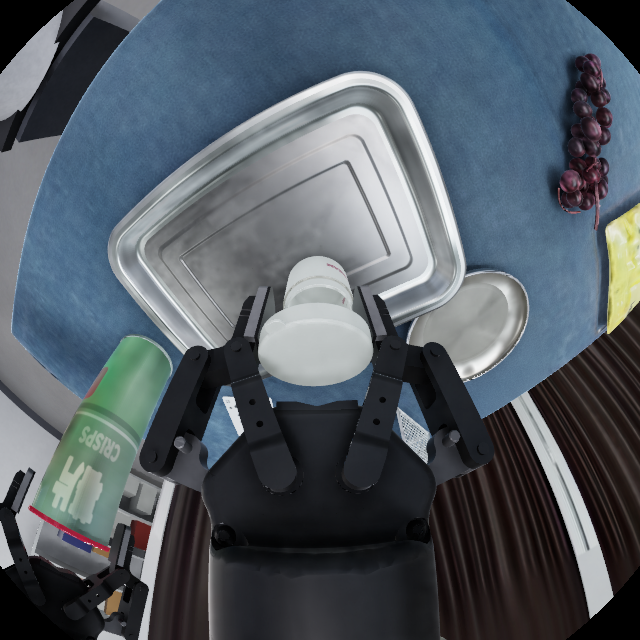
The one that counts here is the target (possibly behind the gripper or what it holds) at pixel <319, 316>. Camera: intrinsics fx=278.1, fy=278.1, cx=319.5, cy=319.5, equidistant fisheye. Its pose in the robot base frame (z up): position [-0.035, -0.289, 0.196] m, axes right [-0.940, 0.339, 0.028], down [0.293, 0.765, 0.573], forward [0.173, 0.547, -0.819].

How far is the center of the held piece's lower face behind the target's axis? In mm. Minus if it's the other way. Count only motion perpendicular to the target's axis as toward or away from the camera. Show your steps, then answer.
Leading end at [315, 341], target at [319, 316]
Gap along the axis ≈ 42.7 mm
Pushed straight on, it lands at [314, 296]
Its miss has a component of 19.4 px toward the viewer
Scale that way ≈ 1.36 px/mm
Offset = 19.4 / 1.36 = 14.3 mm
Final answer: -14.3
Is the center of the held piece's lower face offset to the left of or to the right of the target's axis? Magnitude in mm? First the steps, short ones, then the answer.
Leading end at [315, 341], target at [319, 316]
Gap along the axis ≈ 42.7 mm
Pushed straight on, it lands at [314, 296]
Its miss has a component of 4.2 px to the left
Scale that way ≈ 1.61 px/mm
Offset = 4.2 / 1.61 = 2.6 mm
Final answer: left, 2.6 mm
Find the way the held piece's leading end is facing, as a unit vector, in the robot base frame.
[-0.07, -0.22, -0.97]
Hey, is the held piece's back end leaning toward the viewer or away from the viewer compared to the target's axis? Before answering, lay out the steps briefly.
If it were straight, the held piece would be seen about 39° from end-on
It's seen about 53° from end-on
Its back end leans 53 - 39 = 14° away from the viewer, so its leading end points toward the viewer
Final answer: away
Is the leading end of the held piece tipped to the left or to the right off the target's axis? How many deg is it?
0 deg
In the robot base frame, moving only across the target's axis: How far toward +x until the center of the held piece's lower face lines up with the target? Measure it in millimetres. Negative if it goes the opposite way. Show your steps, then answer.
Move to the right ≈ 2.6 mm, along [-0.95, 0.32, 0.00]
Move away from the viewer ≈ 14.3 mm, along [0.32, 0.95, 0.00]
x: 2.6 × -0.95 + 14.3 × 0.32 = 2.1 mm
Final answer: 2.1
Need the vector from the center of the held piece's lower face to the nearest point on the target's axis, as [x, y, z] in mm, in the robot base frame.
[2.1, 14.3, 0.0]
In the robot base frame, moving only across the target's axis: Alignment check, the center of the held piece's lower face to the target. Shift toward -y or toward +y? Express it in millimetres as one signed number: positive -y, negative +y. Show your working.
Move to the right ≈ 2.6 mm, along [-0.95, 0.32, 0.00]
Move away from the viewer ≈ 14.3 mm, along [0.32, 0.95, 0.00]
y: 2.6 × 0.32 + 14.3 × 0.95 = 14.4 mm
Final answer: -14.4
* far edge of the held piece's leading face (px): [316, 370]
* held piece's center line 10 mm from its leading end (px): [315, 358]
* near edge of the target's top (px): [318, 284]
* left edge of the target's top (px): [283, 317]
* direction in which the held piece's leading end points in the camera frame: [-0.04, -0.74, 0.67]
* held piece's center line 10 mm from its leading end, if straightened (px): [315, 355]
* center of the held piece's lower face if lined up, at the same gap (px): [321, 362]
